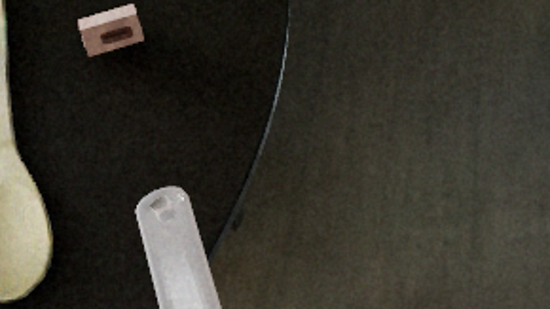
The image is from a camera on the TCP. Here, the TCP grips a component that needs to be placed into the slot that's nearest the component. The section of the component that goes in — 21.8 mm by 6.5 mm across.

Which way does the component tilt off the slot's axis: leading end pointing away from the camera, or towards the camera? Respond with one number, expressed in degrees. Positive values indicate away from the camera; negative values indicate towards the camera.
-1
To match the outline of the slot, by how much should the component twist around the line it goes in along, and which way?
Clockwise, 8°.
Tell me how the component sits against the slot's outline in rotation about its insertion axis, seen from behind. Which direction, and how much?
Counterclockwise, 8 degrees
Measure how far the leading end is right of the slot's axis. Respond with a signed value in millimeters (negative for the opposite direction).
-0.7
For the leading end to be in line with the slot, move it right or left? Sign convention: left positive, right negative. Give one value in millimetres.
-0.7
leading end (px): (158, 193)
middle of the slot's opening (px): (116, 35)
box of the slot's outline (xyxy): [100, 26, 133, 44]
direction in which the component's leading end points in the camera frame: [-0.12, -0.43, 0.90]
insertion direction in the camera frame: [-0.11, -0.41, 0.91]
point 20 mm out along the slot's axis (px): (118, 43)
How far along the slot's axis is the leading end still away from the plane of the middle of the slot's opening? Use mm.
Unclear at this size: probably 190 to 239 mm. A closer look would help.
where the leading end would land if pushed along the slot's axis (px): (115, 35)
